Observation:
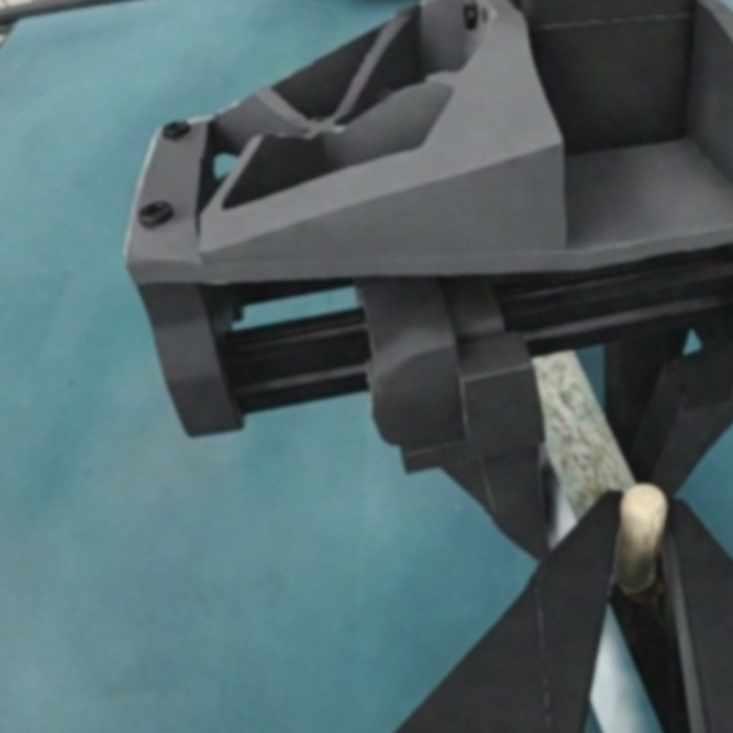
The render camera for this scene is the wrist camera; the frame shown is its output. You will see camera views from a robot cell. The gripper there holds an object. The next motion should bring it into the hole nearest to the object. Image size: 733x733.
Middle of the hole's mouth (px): [643, 585]
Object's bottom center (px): [632, 579]
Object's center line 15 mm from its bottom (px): [640, 531]
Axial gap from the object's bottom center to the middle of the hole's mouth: 1 mm
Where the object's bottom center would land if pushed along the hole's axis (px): [631, 583]
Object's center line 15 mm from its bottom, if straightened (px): [639, 537]
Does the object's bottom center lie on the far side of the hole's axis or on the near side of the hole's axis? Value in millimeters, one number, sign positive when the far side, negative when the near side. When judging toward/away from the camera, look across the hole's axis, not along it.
0
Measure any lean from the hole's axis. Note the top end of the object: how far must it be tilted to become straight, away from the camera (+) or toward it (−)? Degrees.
-6°
